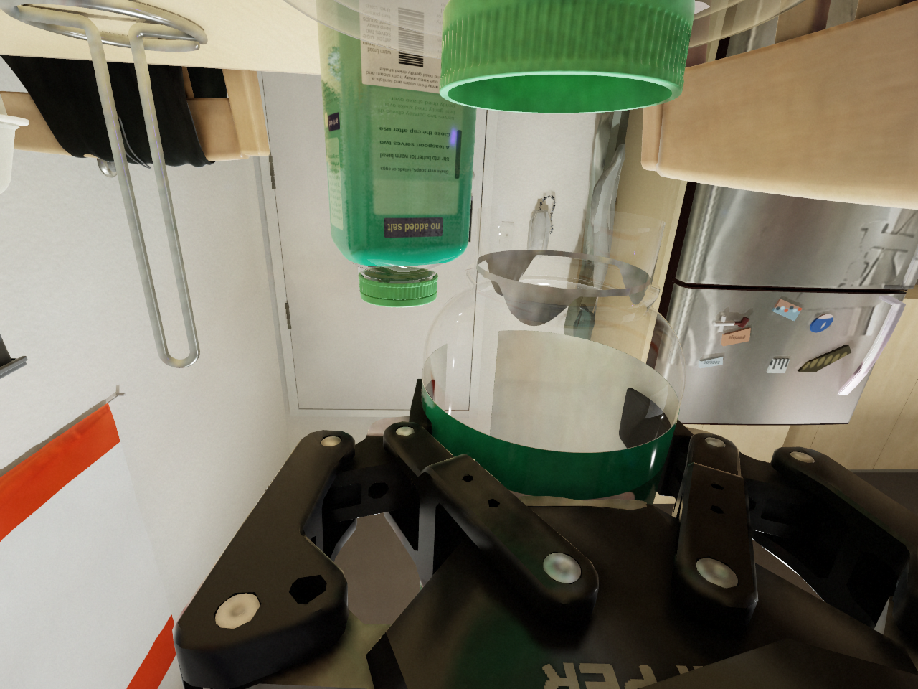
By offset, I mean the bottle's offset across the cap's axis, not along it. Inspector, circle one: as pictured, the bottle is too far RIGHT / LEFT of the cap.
Right
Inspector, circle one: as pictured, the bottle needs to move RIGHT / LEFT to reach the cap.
Left
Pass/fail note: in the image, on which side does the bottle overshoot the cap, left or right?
Right
